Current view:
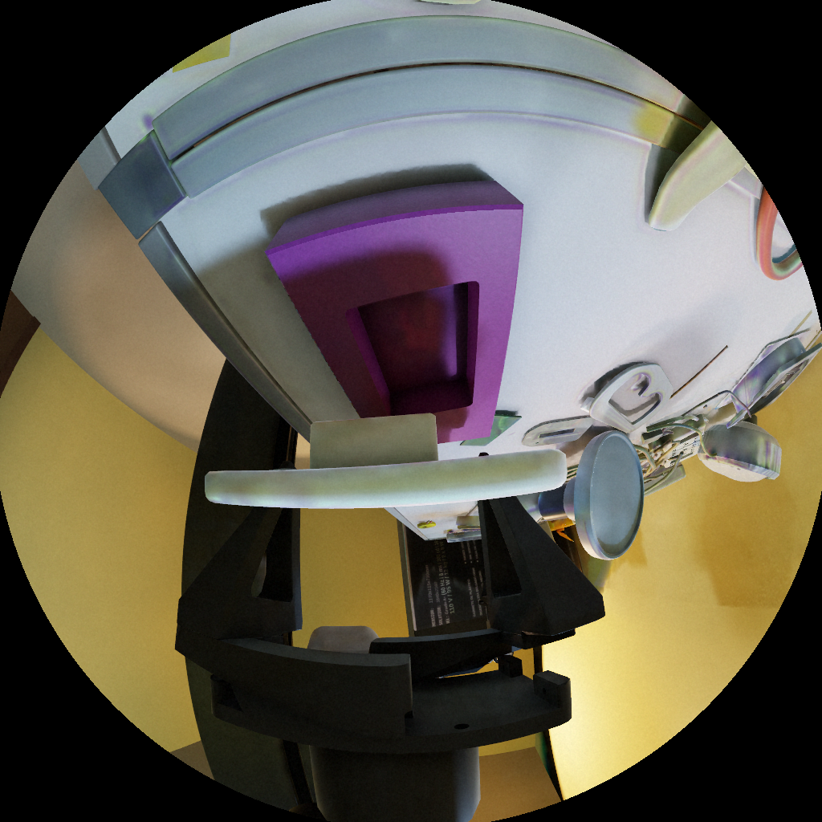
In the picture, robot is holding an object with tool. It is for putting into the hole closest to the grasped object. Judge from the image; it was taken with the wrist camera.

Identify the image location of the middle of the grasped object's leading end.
(381,438)
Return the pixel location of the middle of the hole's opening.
(423,368)
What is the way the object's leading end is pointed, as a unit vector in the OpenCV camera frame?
[-0.06, -0.95, 0.31]
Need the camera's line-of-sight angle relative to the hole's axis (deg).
51
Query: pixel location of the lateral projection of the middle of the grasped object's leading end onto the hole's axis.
(428,408)
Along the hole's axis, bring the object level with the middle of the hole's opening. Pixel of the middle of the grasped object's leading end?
(380,401)
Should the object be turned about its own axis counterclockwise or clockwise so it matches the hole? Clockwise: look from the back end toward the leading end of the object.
Counterclockwise
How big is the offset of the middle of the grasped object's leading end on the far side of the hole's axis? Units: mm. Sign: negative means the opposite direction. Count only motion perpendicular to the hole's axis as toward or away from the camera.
18
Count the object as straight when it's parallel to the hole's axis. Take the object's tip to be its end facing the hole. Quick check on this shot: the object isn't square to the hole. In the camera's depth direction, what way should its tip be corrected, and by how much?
Away from the camera, 12°
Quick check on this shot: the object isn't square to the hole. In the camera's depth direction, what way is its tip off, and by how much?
Toward the camera, 12°
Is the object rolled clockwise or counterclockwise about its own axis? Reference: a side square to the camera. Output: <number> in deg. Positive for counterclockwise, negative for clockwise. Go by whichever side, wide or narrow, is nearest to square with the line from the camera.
6
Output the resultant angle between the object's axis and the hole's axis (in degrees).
12
